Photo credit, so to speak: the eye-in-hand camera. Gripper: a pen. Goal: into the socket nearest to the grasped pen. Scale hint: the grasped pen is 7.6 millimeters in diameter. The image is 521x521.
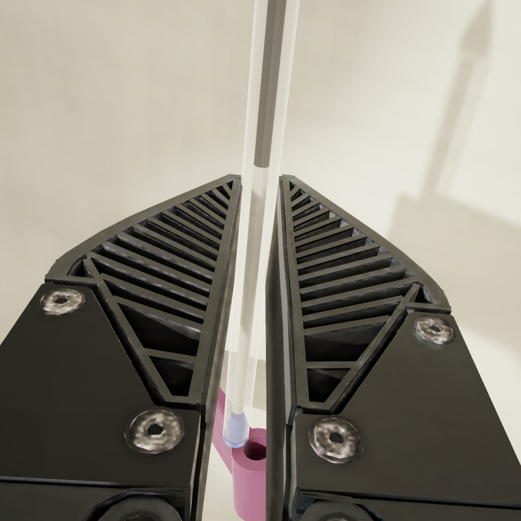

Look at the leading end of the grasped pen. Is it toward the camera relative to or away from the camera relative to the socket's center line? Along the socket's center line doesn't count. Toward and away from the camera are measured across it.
Toward
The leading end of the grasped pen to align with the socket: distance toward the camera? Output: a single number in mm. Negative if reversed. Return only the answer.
-7
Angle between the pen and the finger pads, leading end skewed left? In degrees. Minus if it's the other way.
0
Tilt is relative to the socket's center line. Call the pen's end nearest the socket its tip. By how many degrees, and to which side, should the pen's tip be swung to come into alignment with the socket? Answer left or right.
5 degrees, right
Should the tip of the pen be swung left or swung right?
It should be swung right.
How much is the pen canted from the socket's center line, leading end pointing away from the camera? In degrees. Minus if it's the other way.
0
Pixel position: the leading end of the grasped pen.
[235, 439]
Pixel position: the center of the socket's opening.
[256, 448]
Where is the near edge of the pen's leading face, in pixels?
[235, 450]
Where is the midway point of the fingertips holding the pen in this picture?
[255, 231]
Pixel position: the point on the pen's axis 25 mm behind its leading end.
[240, 380]
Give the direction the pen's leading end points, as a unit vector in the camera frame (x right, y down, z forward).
[-0.12, 0.83, 0.55]
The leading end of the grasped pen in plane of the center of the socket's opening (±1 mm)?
No
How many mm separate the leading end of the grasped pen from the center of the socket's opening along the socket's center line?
14 mm
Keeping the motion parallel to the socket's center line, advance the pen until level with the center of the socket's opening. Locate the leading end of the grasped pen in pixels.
[236, 467]
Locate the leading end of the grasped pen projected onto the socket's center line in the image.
[256, 420]
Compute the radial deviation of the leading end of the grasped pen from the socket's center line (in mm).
9
